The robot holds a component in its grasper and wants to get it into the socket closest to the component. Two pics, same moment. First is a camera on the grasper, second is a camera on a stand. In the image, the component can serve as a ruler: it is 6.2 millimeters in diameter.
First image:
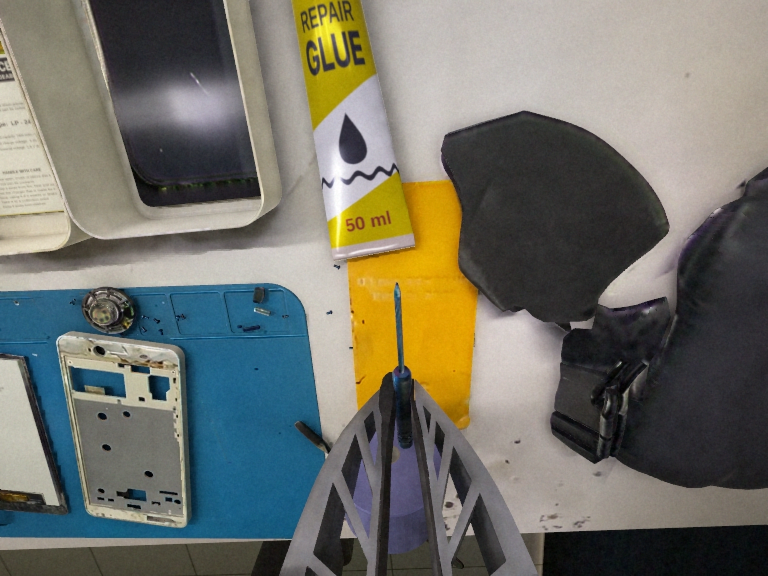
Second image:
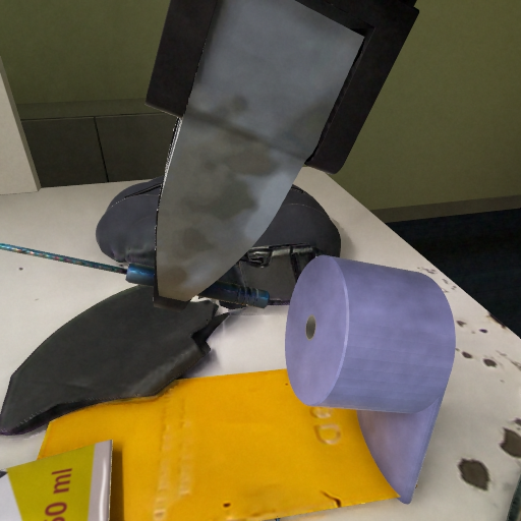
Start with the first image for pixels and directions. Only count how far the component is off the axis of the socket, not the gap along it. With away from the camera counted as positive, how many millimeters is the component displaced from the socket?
-4.0 mm

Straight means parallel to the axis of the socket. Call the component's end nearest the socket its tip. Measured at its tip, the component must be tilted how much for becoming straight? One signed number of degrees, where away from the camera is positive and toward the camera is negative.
-4.2°

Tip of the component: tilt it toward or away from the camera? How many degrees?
Toward, 4.2°

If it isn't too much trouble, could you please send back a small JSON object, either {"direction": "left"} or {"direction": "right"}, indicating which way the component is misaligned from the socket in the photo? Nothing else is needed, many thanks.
{"direction": "right"}
